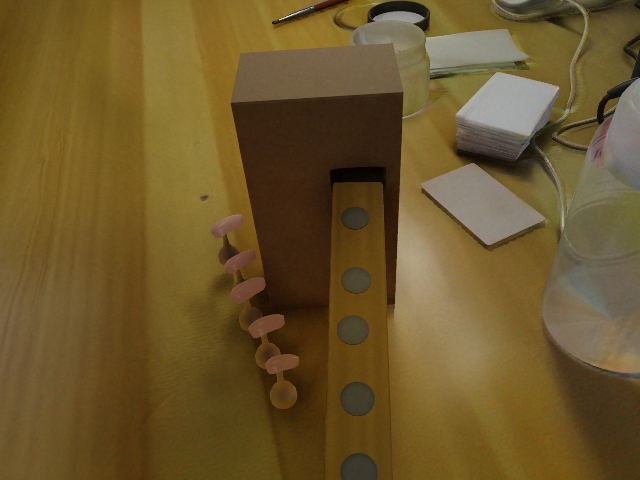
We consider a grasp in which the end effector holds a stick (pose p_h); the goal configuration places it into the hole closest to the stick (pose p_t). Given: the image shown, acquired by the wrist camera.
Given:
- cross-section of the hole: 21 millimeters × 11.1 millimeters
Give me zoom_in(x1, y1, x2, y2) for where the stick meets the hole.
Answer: zoom_in(200, 120, 460, 380)
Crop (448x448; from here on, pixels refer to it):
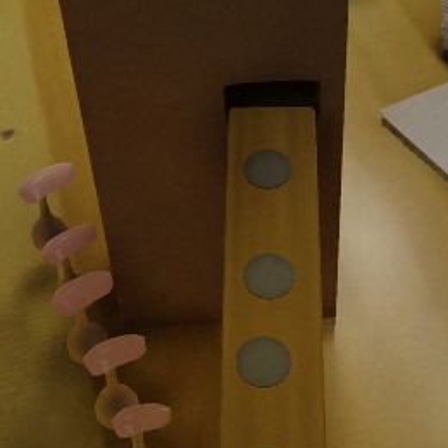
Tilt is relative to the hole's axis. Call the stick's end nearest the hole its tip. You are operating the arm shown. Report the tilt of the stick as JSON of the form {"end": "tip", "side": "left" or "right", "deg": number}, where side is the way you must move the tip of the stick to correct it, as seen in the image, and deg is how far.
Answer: {"end": "tip", "side": "left", "deg": 4}
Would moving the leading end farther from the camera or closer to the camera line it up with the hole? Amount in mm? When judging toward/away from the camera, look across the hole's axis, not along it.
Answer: Farther, 0.5 mm
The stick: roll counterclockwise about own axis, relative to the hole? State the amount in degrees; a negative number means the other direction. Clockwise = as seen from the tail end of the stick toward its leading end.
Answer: -1
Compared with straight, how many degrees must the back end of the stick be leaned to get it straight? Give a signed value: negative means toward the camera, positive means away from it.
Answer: -10°
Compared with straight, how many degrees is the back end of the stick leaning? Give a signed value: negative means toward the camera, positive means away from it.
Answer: +10°
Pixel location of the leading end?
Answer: (271, 117)
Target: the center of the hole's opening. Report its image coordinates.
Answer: (272, 101)
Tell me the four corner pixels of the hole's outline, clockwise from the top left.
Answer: (222, 84), (321, 78), (320, 119), (225, 124)
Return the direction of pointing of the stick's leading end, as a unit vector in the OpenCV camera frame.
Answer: [0.04, -0.81, 0.58]
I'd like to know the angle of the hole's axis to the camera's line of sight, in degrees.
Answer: 38°
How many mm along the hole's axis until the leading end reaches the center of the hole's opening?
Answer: 5.9 mm
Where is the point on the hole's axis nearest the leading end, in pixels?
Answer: (273, 119)
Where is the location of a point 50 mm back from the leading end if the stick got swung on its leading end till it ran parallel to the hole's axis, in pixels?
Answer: (287, 296)
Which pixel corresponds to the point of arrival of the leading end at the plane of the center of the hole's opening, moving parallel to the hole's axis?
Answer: (270, 100)
